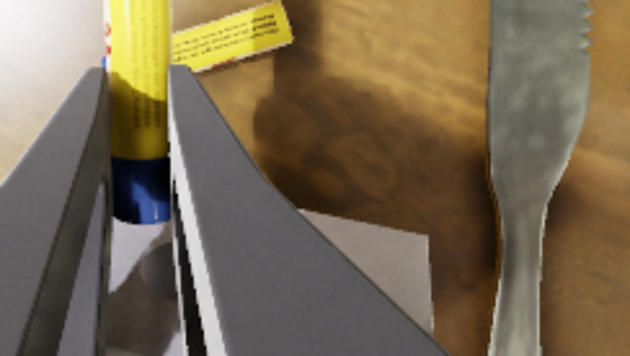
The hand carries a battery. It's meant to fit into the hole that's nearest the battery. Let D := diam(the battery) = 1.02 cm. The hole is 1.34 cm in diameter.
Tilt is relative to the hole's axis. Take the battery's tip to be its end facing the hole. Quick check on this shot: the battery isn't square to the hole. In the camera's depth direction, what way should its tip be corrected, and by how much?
Away from the camera, 21°
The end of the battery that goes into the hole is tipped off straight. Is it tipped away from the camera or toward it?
toward
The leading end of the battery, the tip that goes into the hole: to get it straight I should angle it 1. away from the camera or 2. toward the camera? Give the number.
1
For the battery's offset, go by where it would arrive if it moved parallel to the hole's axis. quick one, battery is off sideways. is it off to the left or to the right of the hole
to the left
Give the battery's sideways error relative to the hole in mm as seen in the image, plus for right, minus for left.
-6 mm
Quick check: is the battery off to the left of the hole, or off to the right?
It's off to the left.
